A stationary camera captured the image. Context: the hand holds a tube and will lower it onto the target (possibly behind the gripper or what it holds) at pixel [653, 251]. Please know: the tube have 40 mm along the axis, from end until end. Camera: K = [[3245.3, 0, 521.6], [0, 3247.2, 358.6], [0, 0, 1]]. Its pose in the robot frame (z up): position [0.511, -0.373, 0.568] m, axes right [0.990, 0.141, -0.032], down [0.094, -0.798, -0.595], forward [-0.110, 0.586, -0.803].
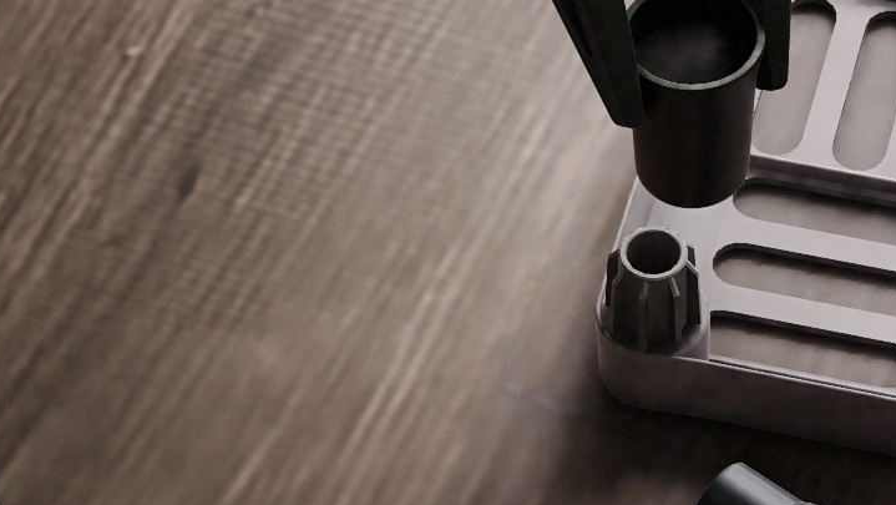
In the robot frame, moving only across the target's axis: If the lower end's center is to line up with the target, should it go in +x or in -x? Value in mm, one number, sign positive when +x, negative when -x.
-7.9

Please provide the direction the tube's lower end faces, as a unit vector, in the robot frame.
[0.01, 0.02, -1.00]

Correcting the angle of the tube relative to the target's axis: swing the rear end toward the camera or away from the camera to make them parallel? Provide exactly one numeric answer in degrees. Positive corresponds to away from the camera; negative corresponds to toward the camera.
+1

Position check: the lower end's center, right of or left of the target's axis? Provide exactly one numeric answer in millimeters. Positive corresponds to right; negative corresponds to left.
+7.7

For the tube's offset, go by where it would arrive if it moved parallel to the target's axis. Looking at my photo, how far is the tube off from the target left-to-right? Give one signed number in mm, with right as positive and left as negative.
+7.7 mm

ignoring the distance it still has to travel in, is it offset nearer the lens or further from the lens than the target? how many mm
nearer the lens, 2.6 mm

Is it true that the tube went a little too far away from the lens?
No

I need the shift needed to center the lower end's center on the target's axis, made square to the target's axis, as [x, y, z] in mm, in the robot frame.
[-7.9, 1.8, 0.0]

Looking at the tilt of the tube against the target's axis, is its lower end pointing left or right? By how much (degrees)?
Right, 1 degree

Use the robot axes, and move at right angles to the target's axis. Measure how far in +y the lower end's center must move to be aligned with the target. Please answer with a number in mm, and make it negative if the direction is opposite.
+1.8

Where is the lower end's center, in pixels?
[692, 167]

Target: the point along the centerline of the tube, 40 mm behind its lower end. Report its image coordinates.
[691, 33]

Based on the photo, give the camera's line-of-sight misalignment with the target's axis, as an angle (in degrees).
38 degrees

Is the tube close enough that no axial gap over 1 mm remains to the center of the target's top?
No

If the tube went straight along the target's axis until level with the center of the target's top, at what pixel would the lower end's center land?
[690, 261]

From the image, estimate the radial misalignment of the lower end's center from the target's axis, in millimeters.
8.1 mm
